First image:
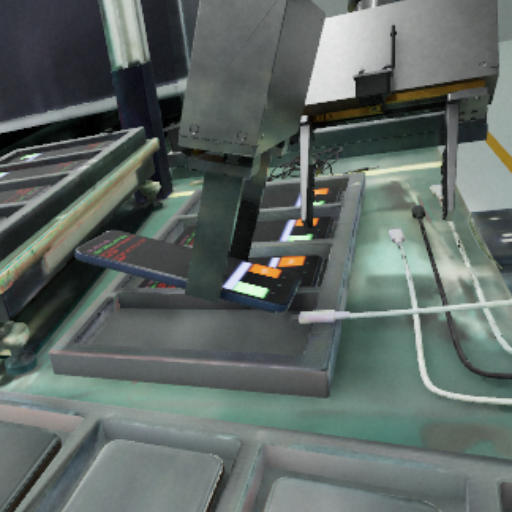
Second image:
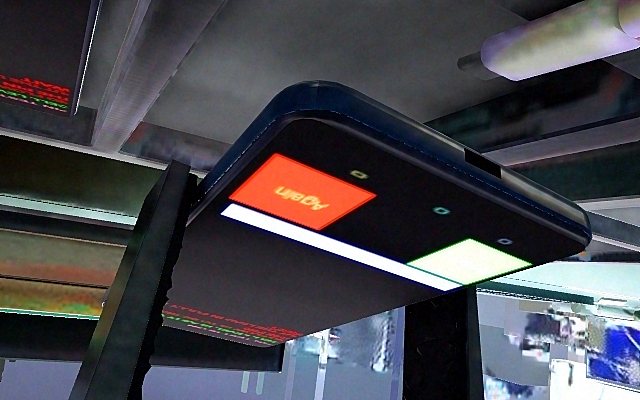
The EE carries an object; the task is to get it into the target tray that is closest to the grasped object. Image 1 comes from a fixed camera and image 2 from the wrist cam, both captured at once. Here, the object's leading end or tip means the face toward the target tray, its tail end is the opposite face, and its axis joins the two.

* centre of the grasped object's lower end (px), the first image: [184, 272]
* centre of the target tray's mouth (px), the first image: [193, 318]
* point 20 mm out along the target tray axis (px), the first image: [189, 295]
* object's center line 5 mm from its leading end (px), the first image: [185, 265]
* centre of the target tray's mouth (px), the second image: [302, 137]
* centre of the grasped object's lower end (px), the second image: [277, 261]
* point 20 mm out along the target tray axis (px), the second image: [293, 199]
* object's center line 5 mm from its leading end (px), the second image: [275, 277]
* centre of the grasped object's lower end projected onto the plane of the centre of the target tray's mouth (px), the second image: [294, 137]
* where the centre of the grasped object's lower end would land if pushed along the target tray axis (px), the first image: [192, 317]

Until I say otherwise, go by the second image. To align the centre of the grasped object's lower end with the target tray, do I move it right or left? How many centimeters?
0.24 cm right

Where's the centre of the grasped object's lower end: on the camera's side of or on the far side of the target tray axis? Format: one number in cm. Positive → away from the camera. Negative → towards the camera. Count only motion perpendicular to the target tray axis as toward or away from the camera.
0.05

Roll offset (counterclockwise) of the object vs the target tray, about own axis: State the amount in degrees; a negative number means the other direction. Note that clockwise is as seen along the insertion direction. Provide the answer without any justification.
-0.5

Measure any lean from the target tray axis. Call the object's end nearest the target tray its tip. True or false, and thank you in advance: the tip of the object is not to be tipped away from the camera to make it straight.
True

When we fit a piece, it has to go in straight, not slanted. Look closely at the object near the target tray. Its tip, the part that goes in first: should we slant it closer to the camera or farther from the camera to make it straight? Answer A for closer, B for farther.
A
